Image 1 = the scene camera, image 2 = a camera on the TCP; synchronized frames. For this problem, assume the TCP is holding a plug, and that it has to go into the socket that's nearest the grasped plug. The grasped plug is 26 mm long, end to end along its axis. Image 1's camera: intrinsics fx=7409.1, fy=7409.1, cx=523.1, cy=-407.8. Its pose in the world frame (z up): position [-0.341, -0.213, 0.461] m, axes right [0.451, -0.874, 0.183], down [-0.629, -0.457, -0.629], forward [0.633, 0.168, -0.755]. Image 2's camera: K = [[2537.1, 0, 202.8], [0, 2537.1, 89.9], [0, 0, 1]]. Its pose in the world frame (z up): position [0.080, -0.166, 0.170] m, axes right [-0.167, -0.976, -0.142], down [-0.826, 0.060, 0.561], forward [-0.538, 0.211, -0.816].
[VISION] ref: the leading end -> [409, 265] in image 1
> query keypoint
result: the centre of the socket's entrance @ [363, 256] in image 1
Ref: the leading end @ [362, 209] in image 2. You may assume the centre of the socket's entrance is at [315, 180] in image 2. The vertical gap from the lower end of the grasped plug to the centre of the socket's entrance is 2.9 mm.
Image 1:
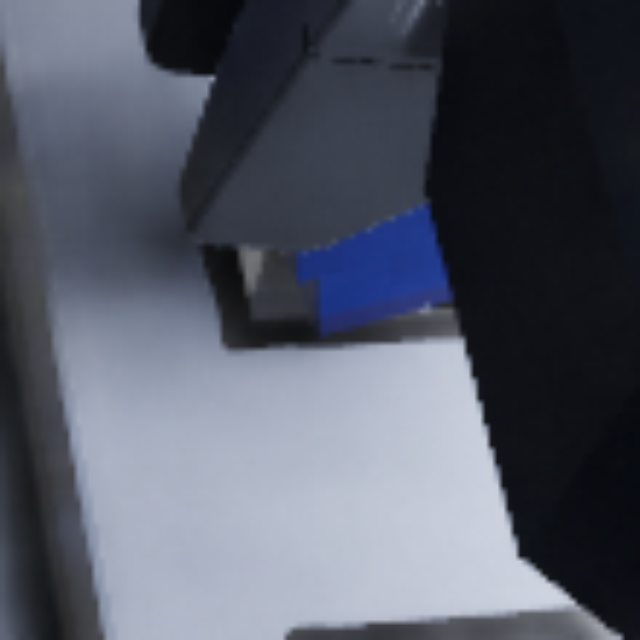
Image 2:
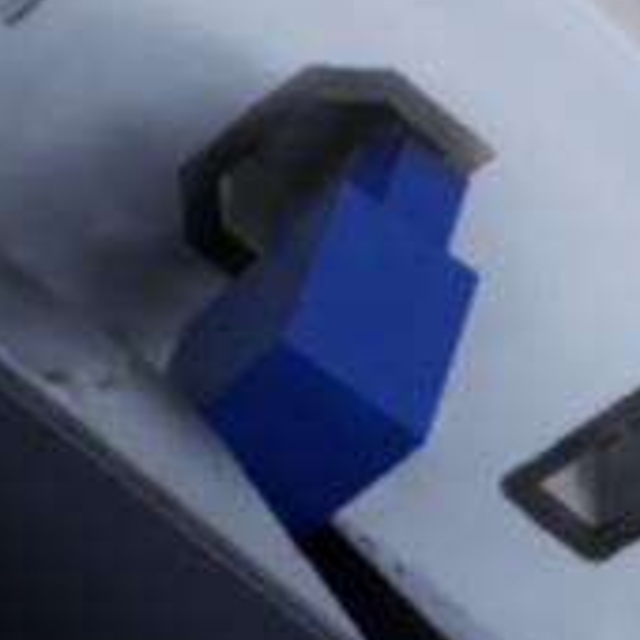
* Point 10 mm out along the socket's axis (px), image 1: [386, 178]
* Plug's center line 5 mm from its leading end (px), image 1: [409, 225]
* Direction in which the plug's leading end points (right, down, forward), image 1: [-0.01, 0.65, 0.76]
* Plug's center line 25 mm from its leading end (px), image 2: [274, 448]
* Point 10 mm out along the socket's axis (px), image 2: [301, 261]
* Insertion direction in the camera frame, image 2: [0.14, -0.56, 0.82]
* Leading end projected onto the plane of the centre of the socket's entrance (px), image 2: [366, 186]
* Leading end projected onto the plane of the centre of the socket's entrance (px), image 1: [402, 287]

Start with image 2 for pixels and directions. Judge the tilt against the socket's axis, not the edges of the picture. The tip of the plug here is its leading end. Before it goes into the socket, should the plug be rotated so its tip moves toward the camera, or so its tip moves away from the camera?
It should be rotated so its tip moves away from the camera.

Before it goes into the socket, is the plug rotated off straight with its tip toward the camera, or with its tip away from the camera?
It's rotated with its tip toward the camera.

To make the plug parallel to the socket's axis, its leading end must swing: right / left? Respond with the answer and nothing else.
Left

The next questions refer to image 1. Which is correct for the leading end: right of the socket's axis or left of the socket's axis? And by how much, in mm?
Right, 3.4 mm

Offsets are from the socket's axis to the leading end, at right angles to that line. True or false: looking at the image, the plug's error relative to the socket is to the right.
True
